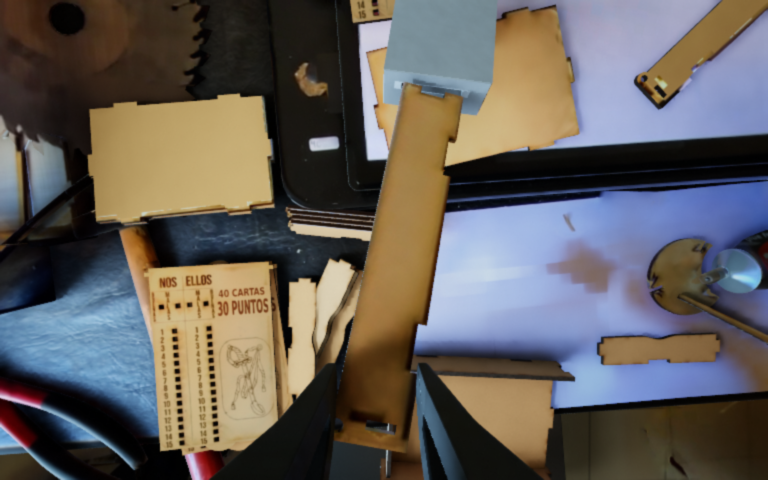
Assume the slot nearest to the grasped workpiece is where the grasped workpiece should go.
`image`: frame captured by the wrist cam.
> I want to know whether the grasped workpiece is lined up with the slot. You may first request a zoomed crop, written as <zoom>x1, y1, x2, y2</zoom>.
<zoom>310, 10, 640, 340</zoom>
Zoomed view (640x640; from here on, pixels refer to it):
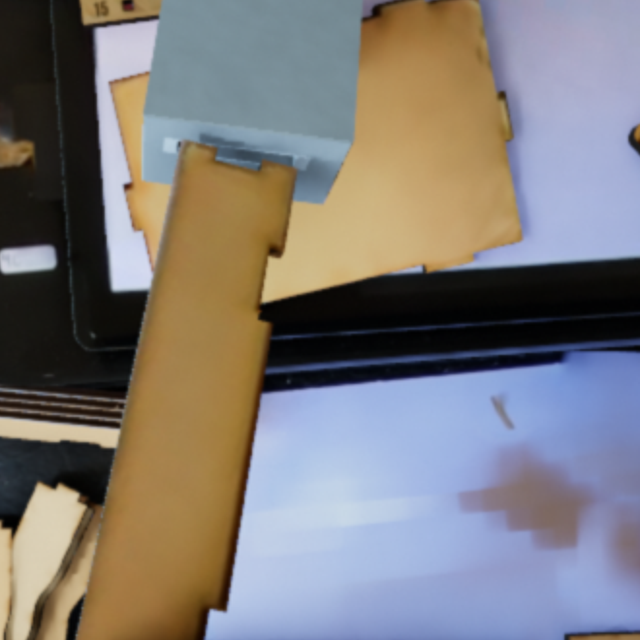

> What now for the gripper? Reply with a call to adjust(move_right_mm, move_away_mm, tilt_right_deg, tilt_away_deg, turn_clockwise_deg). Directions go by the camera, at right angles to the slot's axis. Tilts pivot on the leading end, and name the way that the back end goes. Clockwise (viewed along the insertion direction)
adjust(-0.7, 3.4, 3, -2, -6)
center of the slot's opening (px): (235, 154)
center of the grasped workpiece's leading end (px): (238, 157)
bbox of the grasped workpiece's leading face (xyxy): [179, 138, 297, 176]
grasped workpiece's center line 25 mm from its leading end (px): (218, 262)
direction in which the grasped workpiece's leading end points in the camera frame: [0.19, -0.96, 0.22]
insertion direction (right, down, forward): [0.14, -0.96, 0.25]
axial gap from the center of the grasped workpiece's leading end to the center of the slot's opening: 3.8 mm
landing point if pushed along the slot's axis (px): (240, 142)
